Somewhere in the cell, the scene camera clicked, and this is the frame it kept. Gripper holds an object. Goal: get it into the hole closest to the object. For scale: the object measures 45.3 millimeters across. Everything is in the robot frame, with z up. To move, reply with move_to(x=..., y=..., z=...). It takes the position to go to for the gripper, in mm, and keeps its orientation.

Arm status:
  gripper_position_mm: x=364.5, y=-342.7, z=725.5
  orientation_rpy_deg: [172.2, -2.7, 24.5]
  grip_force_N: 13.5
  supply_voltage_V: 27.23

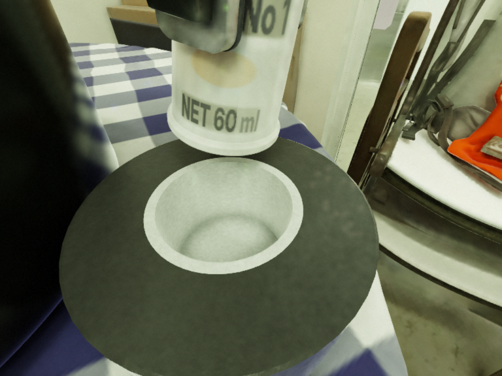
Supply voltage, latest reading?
27.23 V
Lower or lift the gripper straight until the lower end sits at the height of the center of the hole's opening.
move_to(x=364.5, y=-342.7, z=709.3)
